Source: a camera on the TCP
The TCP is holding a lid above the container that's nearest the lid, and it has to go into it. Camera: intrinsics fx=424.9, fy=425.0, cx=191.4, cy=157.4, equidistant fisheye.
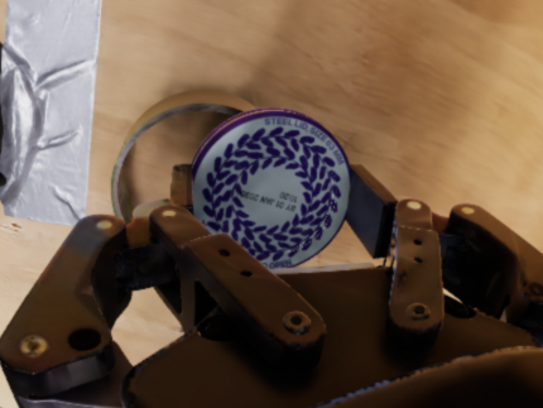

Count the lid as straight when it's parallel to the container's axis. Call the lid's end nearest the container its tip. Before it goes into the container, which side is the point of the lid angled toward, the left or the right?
It's angled toward the left.

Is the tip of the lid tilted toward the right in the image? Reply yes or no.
no

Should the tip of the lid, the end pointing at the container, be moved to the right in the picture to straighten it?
Yes

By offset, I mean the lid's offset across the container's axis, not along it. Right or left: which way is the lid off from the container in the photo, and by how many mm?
Right, 27.9 mm

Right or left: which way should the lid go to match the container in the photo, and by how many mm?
Left, 27.9 mm

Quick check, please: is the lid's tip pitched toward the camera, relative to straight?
No

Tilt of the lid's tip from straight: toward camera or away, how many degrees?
Away, 4°

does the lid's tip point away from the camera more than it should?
yes

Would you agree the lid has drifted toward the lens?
Yes

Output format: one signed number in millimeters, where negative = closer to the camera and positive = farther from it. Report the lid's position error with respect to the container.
-5.6

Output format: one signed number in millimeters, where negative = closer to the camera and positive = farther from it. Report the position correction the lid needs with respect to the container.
5.6
